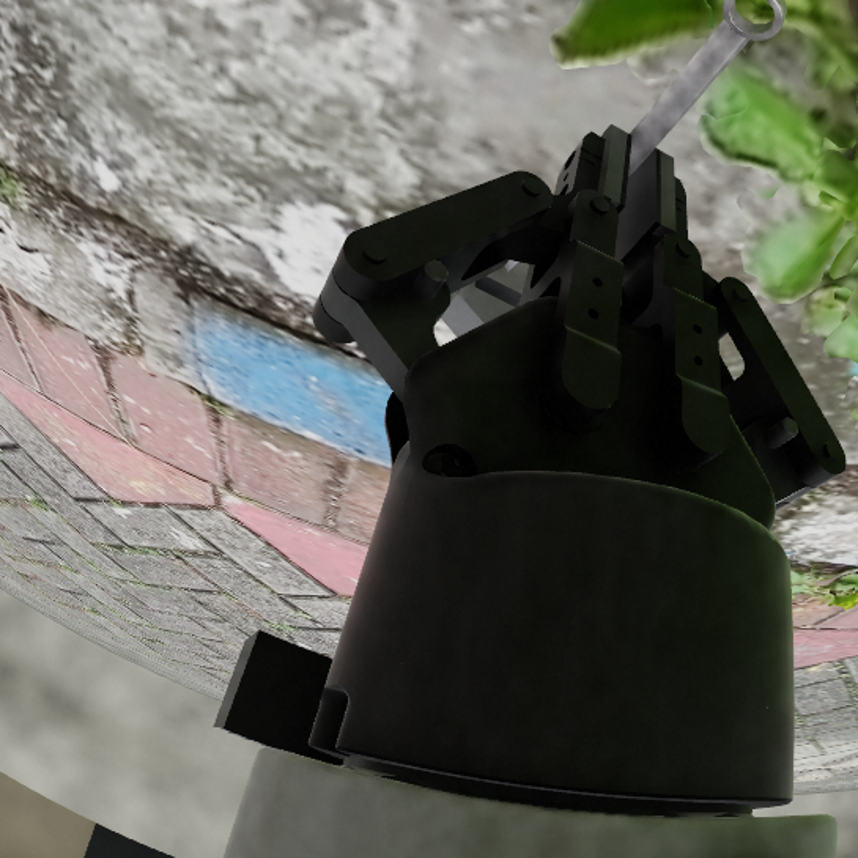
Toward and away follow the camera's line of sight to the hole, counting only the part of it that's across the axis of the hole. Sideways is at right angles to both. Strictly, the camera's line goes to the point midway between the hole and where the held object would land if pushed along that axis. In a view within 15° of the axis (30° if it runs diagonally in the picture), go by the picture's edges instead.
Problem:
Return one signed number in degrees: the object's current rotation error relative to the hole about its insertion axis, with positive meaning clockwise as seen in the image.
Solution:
11
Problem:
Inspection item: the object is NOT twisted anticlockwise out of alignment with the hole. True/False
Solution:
True
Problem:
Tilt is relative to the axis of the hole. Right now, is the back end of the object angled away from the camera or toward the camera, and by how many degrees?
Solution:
Toward the camera, 5 degrees
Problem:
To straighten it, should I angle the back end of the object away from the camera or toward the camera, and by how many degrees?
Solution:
Away from the camera, 5 degrees
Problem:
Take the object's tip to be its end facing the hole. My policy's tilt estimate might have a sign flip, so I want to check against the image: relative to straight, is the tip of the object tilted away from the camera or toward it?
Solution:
The tip is tilted away from the camera.
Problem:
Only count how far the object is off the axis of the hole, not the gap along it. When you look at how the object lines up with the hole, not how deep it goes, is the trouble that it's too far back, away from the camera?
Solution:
No
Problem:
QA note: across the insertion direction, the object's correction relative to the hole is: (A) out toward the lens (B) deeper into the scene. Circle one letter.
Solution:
B
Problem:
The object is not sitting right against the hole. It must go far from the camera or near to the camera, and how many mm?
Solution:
Far from the camera, by 2.2 mm.
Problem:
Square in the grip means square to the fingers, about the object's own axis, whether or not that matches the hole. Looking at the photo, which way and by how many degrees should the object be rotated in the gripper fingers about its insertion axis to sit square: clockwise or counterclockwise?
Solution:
counterclockwise, 10°
